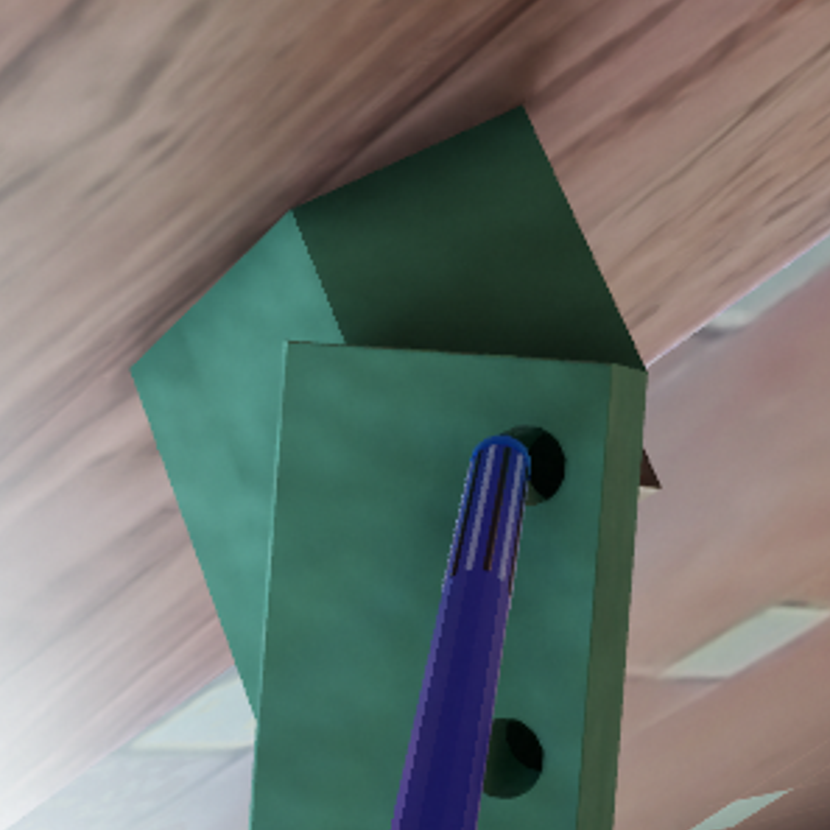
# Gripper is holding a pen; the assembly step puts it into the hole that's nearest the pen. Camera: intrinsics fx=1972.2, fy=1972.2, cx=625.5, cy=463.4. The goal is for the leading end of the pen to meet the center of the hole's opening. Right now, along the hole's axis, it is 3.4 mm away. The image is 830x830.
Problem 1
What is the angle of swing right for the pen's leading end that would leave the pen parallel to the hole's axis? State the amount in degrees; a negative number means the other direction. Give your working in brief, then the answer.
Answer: Leading end at (501,458)
50 mm back along its center line: (464,663)
If it were straight, that would be at (369,457)
The difference has a component of 82.2 px right
At about 10.86 px/mm, that's 82.2 / 10.86 = 7.6 mm
Its back end leans asin(7.6 / 50) = 9° that way, so its leading end points left
=> +9
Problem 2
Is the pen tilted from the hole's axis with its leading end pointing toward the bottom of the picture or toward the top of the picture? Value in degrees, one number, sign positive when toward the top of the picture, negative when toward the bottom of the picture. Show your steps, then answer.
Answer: Leading end at (501,458)
50 mm back along its center line: (464,663)
If it were straight, that would be at (369,457)
The difference has a component of 207.5 px toward the bottom of the picture
At about 11.23 px/mm, that's 207.5 / 11.23 = 18.5 mm
Its back end leans asin(18.5 / 50) = 22° that way, so its leading end points toward the top of the picture
=> +22
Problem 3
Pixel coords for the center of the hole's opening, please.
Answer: (525,465)
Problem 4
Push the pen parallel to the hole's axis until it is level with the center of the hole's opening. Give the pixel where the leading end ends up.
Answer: (508,458)
